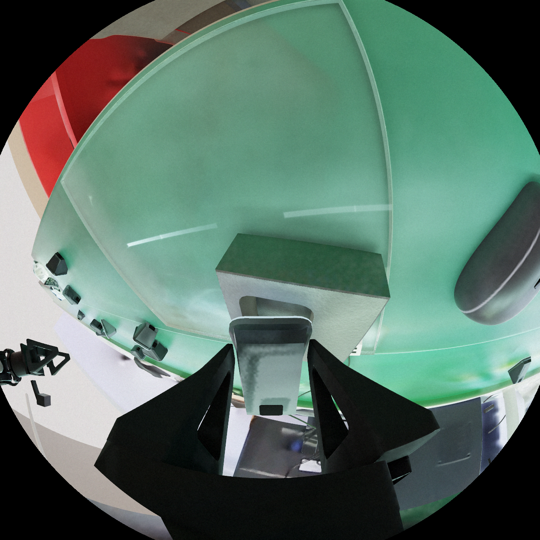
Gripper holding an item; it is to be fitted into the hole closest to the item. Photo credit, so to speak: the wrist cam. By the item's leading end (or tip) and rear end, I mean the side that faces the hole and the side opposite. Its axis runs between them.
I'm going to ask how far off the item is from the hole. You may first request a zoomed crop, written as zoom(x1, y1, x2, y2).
zoom(160, 240, 370, 450)
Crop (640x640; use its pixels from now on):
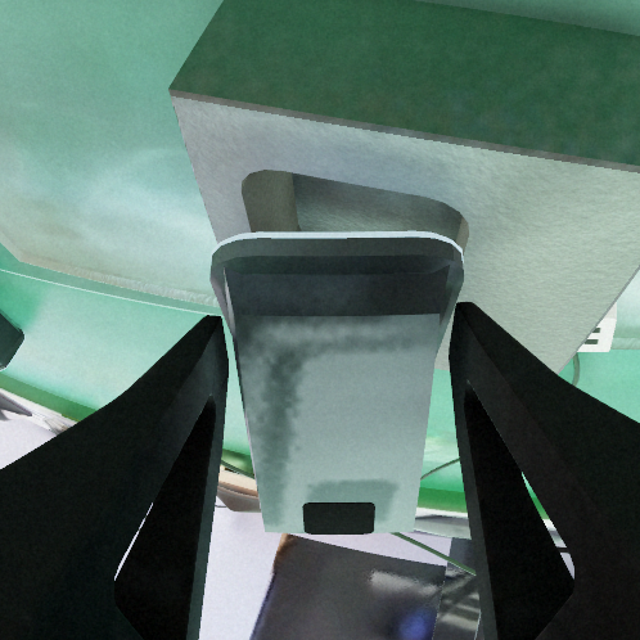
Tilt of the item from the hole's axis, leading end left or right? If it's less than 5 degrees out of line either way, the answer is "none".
Left
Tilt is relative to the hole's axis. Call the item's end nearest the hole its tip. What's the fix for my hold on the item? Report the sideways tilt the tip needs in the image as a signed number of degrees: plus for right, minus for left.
14°
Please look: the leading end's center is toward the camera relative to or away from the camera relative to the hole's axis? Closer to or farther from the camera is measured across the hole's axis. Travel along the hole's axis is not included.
Toward
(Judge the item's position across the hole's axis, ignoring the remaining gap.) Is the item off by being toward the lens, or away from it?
Toward the lens, 3.3 mm.
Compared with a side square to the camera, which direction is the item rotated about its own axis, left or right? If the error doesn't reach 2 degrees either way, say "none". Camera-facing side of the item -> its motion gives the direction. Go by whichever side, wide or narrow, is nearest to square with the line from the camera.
none
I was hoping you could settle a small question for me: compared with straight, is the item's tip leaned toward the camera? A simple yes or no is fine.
No
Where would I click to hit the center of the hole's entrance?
(352, 277)
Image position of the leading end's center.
(337, 315)
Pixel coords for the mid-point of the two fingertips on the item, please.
(338, 335)
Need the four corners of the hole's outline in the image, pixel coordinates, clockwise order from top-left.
(233, 161), (477, 205), (434, 353), (274, 319)
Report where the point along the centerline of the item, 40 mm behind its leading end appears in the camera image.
(338, 504)
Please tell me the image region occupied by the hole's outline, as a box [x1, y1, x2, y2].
[233, 161, 477, 353]
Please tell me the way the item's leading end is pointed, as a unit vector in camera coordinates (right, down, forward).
[0.00, -0.71, 0.71]
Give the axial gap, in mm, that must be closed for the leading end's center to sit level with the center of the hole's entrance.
11.4 mm
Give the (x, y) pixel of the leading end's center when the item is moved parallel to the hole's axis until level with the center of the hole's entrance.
(350, 270)
